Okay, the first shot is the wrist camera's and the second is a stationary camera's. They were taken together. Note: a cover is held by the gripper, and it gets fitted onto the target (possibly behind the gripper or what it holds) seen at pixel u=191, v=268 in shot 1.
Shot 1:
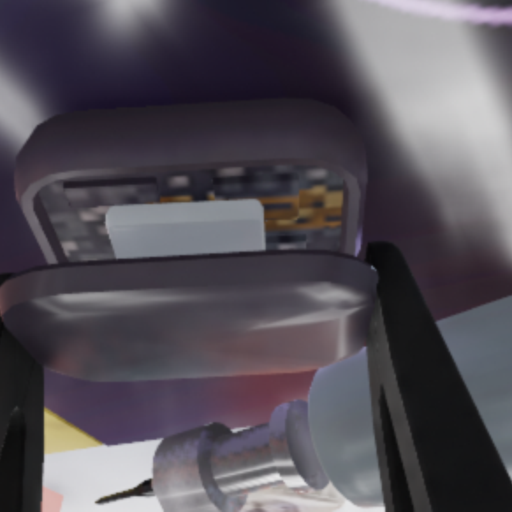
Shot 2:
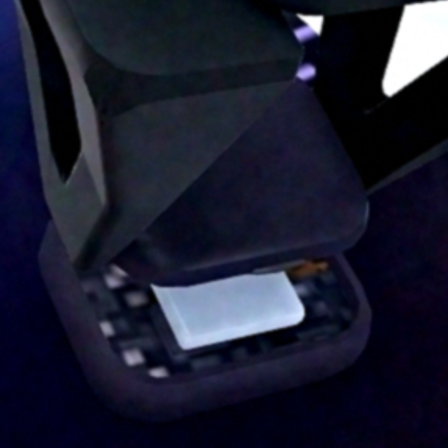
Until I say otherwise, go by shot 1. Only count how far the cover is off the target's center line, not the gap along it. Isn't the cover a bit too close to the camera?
Yes

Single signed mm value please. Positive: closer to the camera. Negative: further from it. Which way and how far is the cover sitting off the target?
9

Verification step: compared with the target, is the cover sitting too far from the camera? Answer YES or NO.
NO

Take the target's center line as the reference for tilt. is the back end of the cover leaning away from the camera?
yes
